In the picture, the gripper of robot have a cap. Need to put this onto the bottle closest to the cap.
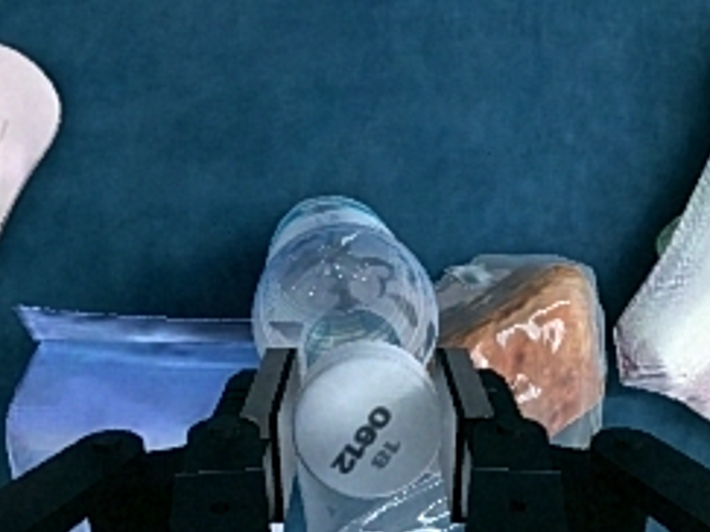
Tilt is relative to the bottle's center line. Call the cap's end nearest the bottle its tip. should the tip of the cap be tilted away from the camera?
no

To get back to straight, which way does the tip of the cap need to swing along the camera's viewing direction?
Toward the camera

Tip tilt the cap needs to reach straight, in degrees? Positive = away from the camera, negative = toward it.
-6°
